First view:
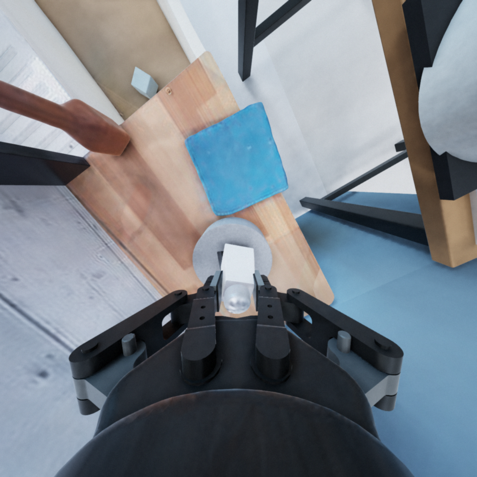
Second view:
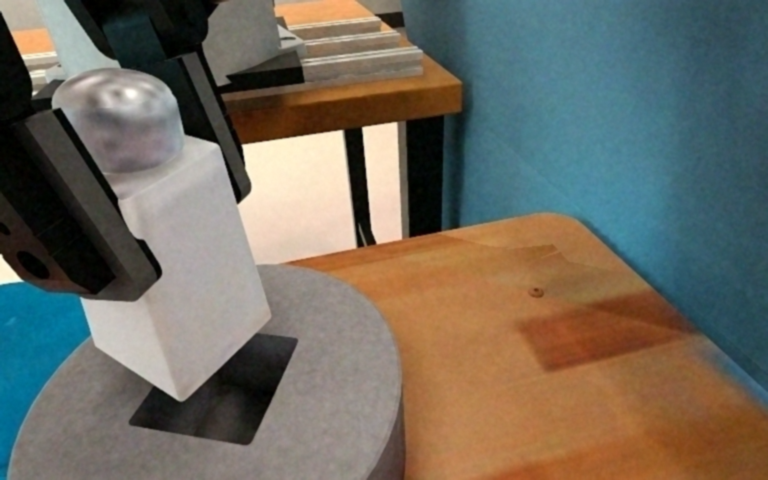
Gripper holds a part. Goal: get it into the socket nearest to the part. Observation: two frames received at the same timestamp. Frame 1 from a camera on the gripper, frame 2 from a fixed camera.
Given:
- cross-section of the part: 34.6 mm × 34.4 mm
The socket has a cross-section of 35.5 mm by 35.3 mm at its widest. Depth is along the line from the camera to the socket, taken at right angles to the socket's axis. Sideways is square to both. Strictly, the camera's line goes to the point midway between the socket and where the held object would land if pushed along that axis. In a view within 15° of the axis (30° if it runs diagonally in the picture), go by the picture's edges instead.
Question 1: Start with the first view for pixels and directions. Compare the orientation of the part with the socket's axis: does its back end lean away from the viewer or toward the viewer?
away

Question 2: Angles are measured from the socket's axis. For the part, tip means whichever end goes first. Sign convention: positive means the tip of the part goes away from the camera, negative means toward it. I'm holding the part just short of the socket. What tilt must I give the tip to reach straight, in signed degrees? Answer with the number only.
7

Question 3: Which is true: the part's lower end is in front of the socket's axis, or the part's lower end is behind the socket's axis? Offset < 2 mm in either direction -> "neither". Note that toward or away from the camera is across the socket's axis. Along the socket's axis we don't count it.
in front

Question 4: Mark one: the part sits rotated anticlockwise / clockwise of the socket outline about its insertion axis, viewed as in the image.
clockwise

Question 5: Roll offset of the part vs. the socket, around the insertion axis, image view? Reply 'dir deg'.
cw 18

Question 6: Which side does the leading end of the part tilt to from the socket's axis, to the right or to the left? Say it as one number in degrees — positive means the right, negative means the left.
-1

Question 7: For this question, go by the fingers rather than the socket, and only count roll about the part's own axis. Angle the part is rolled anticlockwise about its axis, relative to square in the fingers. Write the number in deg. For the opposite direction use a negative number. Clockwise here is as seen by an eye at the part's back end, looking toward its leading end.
-12
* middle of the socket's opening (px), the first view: [232, 262]
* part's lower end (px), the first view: [236, 257]
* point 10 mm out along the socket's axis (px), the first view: [232, 266]
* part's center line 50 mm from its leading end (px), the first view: [236, 287]
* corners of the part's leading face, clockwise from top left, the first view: [225, 243], [253, 248], [247, 271], [220, 267]
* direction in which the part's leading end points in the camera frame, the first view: [-0.01, -0.43, 0.90]
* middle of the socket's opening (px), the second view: [220, 378]
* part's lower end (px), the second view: [188, 331]
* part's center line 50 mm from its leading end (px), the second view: [139, 182]
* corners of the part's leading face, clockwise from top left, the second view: [93, 346], [192, 275], [273, 317], [182, 405]
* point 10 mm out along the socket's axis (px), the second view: [210, 355]
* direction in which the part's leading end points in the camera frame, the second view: [-0.05, 0.79, 0.61]
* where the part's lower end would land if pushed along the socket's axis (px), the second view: [198, 354]
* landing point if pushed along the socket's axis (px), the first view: [236, 254]
